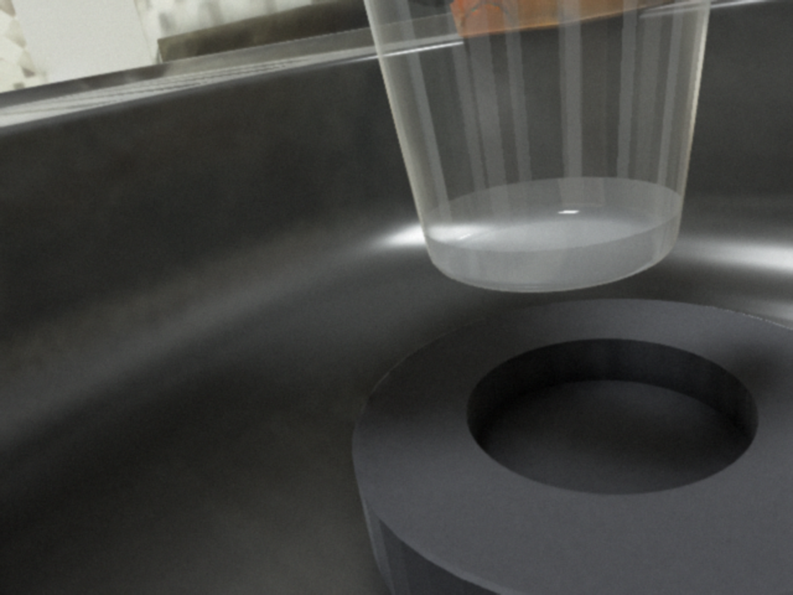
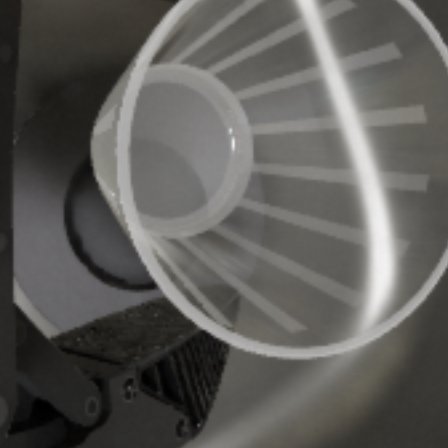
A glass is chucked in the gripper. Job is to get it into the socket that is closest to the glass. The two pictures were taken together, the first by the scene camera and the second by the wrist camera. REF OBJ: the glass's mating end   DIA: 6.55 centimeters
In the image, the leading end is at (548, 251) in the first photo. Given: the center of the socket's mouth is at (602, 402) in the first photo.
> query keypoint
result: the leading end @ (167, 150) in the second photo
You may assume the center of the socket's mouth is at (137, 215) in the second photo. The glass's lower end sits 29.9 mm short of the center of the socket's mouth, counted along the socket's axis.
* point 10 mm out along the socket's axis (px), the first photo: (600, 366)
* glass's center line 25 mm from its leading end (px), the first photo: (542, 157)
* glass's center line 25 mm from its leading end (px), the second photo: (185, 151)
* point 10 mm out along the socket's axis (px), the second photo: (142, 217)
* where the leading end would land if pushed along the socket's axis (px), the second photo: (151, 149)
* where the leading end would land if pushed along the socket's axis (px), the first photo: (556, 350)
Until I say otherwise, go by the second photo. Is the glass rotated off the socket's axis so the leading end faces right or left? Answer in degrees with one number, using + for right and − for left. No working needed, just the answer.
-1
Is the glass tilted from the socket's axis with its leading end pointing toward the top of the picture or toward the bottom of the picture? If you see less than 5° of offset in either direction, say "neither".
neither
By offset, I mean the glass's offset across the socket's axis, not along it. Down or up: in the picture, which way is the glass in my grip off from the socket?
up
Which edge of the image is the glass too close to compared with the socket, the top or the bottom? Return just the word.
top
